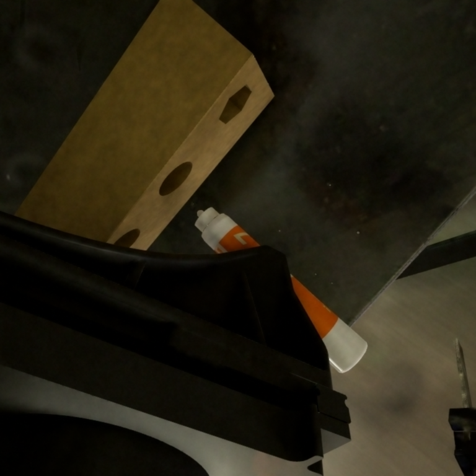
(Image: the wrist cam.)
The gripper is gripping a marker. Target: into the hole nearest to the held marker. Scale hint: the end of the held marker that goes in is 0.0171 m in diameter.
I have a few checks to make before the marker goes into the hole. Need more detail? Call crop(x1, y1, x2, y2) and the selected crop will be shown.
crop(130, 130, 260, 260)
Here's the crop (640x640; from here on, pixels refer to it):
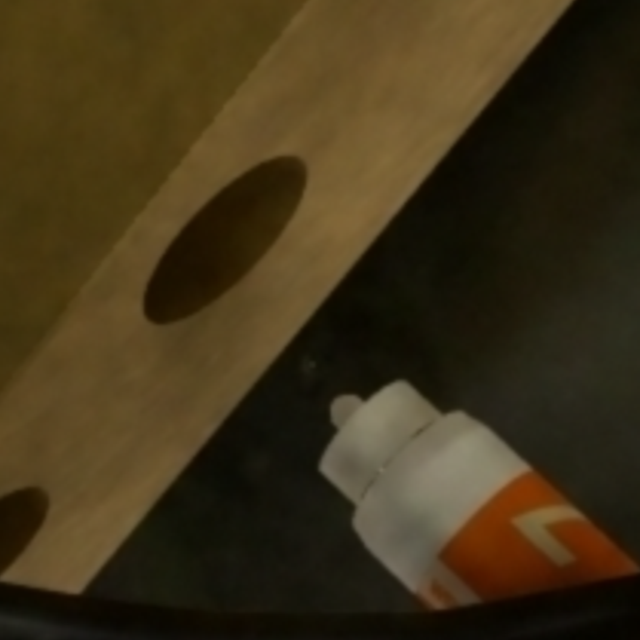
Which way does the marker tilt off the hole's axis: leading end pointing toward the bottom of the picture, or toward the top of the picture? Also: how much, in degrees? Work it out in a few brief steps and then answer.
Leading end at [335, 400]
20 mm back along its center line: [477, 534]
If it were straight, that would be at [476, 537]
The difference has a component of 2.7 px toward the top of the picture
At about 10.04 px/mm, that's 2.7 / 10.04 = 0.3 mm
Its tail end leans asin(0.3 / 20) = 1° that way, so its leading end points toward the bottom of the picture
Answer: down, 1 degree
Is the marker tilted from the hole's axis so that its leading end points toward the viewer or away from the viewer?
away
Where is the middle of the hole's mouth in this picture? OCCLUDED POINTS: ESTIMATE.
[227, 241]
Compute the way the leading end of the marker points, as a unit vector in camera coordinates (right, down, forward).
[-0.72, -0.68, 0.15]
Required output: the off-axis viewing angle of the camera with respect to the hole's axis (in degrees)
70 degrees
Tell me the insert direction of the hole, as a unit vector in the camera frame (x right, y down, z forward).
[-0.72, -0.69, 0.11]
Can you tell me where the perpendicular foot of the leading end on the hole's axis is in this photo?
[362, 372]
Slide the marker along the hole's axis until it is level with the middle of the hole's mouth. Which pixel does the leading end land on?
[200, 269]
